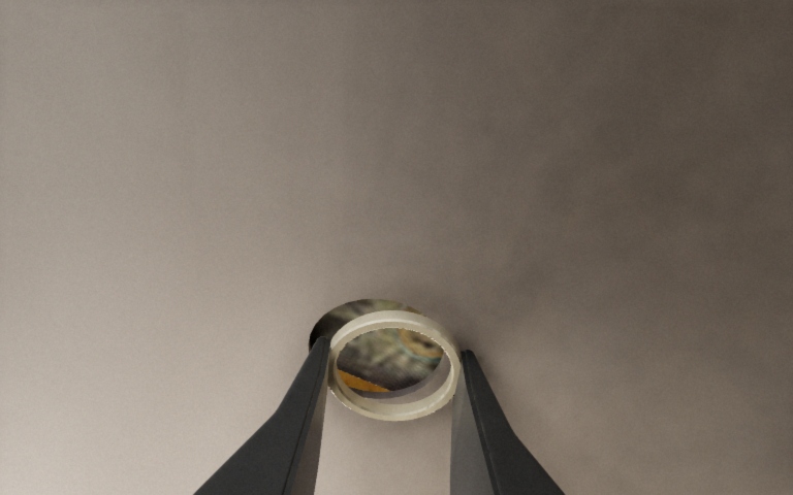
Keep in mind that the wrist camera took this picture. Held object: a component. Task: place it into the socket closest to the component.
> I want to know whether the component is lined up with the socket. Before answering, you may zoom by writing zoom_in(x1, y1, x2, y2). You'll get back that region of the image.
zoom_in(240, 190, 520, 470)
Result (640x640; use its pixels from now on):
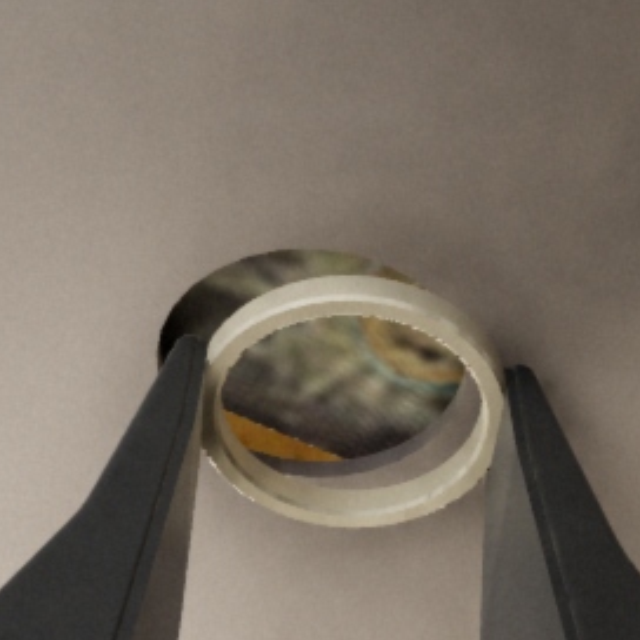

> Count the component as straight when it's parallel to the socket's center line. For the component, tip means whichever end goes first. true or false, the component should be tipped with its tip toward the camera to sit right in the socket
true

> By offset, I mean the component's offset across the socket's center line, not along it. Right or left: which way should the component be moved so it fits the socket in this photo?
left

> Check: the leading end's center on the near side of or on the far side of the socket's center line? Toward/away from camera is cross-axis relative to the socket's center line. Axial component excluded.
Far side

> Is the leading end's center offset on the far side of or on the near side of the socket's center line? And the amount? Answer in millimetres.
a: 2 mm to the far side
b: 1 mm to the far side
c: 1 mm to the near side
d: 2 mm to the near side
a

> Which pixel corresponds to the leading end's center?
(351, 395)

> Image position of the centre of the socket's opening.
(311, 369)

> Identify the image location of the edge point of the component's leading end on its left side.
(196, 386)

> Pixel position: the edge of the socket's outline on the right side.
(467, 379)

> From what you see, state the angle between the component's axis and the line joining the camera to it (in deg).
43°

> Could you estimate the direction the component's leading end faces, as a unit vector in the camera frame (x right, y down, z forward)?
[0.02, -0.54, 0.84]

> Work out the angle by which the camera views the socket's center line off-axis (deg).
44°

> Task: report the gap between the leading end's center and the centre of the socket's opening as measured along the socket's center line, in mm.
2 mm

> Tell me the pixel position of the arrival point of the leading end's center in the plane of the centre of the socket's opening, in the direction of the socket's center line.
(352, 383)

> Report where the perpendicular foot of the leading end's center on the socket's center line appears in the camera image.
(310, 381)
